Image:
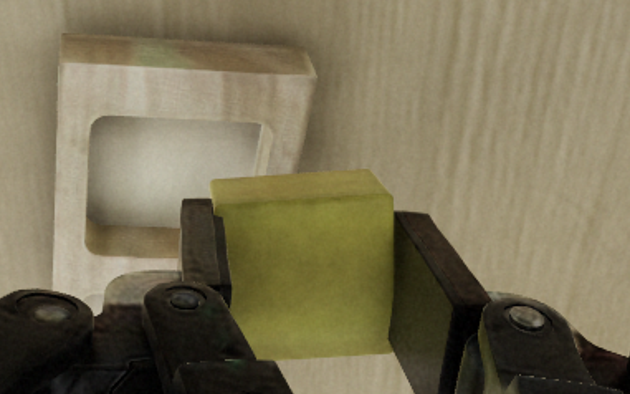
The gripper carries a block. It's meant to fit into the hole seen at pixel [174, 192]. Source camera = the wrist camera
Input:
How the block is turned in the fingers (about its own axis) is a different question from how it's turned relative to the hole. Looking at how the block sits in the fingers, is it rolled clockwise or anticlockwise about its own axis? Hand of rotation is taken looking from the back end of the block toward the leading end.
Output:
anticlockwise
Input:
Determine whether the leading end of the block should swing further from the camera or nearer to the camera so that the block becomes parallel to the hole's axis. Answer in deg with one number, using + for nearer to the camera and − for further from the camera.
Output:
19
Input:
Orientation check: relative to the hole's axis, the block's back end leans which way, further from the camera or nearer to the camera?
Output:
nearer
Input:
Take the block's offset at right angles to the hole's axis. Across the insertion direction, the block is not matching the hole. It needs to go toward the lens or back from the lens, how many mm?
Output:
Back from the lens, 2 mm.
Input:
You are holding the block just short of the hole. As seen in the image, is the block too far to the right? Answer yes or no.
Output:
Yes
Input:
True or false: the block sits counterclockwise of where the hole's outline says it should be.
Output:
True.
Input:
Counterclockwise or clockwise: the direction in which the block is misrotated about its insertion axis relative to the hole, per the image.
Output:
counterclockwise
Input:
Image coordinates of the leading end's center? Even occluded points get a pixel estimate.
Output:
(292, 247)
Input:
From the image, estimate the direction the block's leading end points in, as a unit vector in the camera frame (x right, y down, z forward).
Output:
[0.02, -0.25, 0.97]
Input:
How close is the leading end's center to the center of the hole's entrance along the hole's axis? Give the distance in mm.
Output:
28 mm
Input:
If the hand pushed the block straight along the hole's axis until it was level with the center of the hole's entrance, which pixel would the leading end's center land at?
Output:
(269, 167)
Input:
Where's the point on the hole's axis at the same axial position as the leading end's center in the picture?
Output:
(184, 274)
